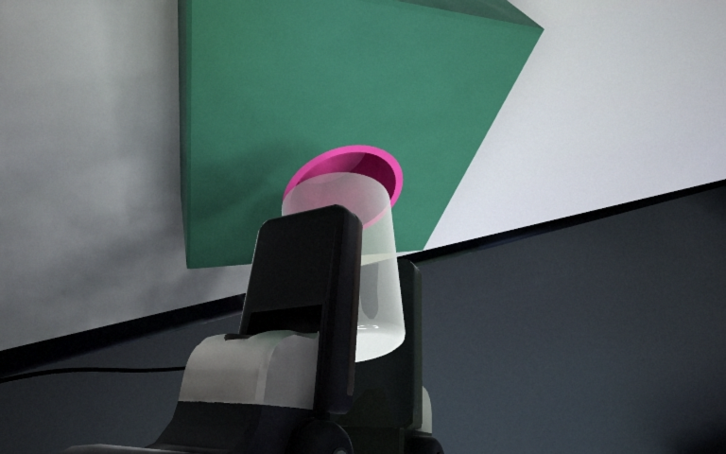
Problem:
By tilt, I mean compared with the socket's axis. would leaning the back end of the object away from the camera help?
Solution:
no
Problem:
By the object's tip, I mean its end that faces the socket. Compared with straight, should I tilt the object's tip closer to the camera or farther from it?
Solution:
Farther from the camera.
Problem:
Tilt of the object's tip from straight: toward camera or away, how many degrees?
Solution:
Toward, 5°
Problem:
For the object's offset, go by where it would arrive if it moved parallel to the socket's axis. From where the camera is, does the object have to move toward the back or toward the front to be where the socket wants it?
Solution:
back
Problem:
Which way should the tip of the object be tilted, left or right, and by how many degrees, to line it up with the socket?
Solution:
Left, 12 degrees
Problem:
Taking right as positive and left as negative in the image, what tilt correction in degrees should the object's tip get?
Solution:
-12°
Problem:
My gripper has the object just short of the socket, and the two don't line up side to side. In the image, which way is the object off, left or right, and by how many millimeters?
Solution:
Left, 3.0 mm
